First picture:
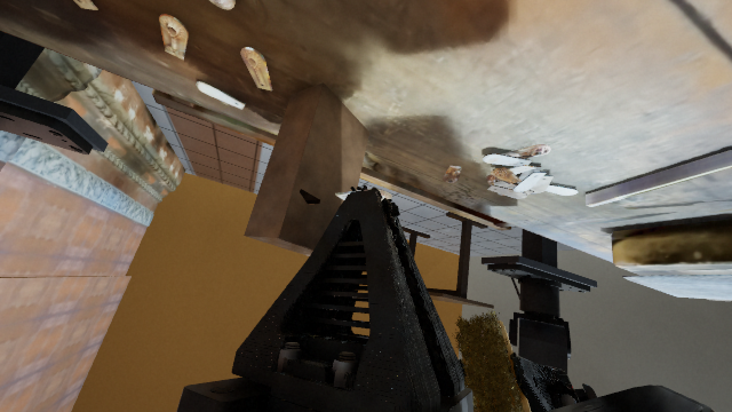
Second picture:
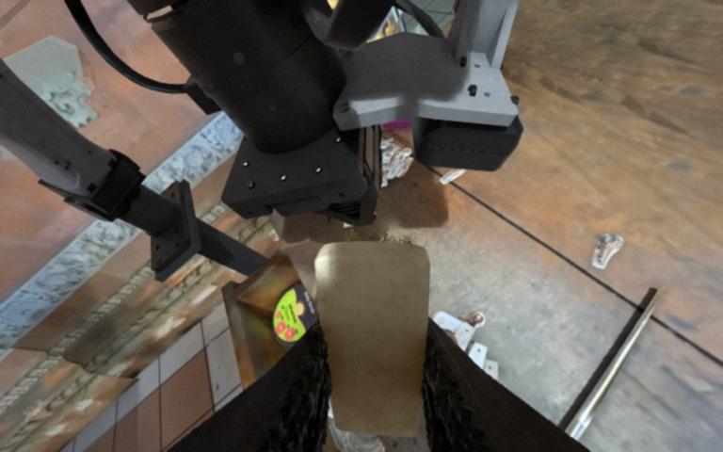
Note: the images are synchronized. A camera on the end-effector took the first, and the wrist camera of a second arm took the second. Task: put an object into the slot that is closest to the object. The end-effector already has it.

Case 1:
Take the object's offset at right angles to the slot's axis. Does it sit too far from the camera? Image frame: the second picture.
No.

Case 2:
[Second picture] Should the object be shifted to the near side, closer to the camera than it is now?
No

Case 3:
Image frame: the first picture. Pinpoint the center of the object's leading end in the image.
(340, 197)

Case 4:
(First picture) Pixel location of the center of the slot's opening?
(309, 199)

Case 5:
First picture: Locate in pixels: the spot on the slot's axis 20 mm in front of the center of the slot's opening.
(341, 197)

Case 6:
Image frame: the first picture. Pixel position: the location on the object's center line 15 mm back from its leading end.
(365, 196)

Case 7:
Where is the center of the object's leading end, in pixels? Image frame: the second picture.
(343, 223)

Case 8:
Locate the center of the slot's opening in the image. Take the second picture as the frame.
(328, 216)

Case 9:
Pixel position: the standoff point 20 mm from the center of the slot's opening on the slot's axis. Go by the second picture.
(350, 210)

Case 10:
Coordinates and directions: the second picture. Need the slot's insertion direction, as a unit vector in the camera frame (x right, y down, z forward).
[-0.90, 0.24, 0.36]

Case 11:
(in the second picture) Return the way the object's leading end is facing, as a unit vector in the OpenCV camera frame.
[-0.90, 0.23, 0.36]

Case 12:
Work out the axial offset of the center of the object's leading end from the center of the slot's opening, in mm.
12

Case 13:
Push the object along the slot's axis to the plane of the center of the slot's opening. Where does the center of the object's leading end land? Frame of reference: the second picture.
(330, 226)

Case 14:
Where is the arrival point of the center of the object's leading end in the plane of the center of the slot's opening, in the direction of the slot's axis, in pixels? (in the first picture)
(321, 198)
